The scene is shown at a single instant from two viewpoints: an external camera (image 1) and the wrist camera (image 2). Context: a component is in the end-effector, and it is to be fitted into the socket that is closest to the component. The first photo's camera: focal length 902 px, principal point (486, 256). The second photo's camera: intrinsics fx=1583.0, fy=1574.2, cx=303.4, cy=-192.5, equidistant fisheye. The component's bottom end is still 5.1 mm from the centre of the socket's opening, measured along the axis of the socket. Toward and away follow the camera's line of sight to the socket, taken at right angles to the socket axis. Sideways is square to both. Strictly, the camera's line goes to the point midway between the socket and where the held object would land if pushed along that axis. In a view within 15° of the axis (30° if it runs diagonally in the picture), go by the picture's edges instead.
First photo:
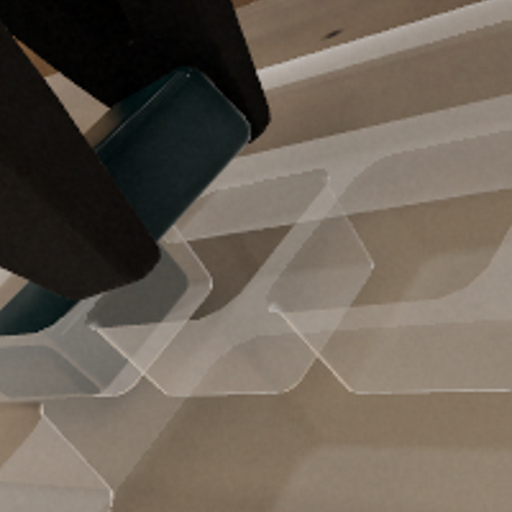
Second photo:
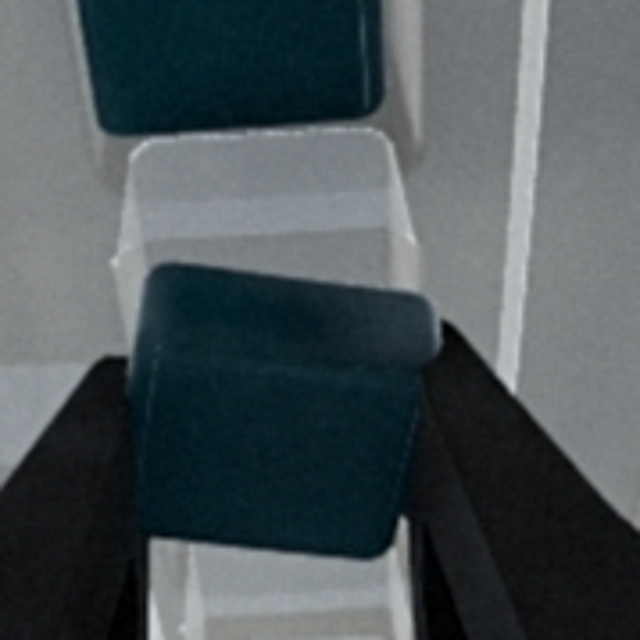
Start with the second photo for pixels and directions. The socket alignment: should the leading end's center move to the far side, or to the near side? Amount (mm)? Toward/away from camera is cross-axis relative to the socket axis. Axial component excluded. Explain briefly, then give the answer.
The second photo: leading end at (273, 370), socket at (271, 339)
The first photo: leading end at (161, 212), socket at (207, 247)
Let g be the gap along the axis, d the offset away from the second photo's camera, and s the offset to the right in the second photo
s ≈ 0.0 mm
In the second photo it looks 2.3 mm out along the axis: 0.78 g + 0.63 d = 2.3
In the first photo it looks 5.6 mm out along the axis: 0.93 g - 0.3 d + 0.19 s = 5.6
Solving: g = 5.1 mm, d = -2.7 mm
Final answer: 2.7 mm to the far side
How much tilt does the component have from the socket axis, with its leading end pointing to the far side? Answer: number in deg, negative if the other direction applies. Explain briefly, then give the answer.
Leading end at (273, 370)
10 mm back along its center line: (270, 467)
If it were straight, that would be at (279, 483)
The difference has a component of 13.7 px to the near side
At about 8.04 px/mm, that's 13.7 / 8.04 = 1.7 mm
Its tail end leans asin(1.7 / 10) = 10° that way, so its leading end points to the far side
Final answer: 10
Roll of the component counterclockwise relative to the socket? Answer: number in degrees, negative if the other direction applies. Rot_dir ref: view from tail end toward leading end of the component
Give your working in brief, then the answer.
Across its leading end, its midline runs from (133, 352) to (411, 385)
Matched to the socket, that would run from (133, 371) to (413, 365)
So it's rolled about 11° clockwise
Final answer: -11
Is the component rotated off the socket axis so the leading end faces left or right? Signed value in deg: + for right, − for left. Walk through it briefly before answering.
Leading end at (273, 370)
10 mm back along its center line: (270, 467)
If it were straight, that would be at (279, 483)
The difference has a component of 7.8 px left
At about 14.9 px/mm, that's 7.8 / 14.9 = 0.5 mm
Its tail end leans asin(0.5 / 10) = 3° that way, so its leading end points right
Final answer: 3
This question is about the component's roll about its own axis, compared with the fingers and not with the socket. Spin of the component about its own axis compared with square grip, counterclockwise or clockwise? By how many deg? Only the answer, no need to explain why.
9° clockwise
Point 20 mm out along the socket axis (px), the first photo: (81, 87)
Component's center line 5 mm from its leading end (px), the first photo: (124, 178)
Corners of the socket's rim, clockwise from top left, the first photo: (197, 195), (338, 167), (220, 316), (74, 328)
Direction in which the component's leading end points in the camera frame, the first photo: [0.59, 0.68, 0.44]
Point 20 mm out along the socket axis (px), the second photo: (284, 562)
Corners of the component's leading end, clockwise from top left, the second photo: (147, 244), (439, 280), (385, 478), (120, 447)
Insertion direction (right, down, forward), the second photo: [-0.05, -0.53, 0.85]
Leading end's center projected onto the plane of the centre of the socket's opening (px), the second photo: (270, 316)
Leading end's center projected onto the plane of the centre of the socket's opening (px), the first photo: (191, 249)
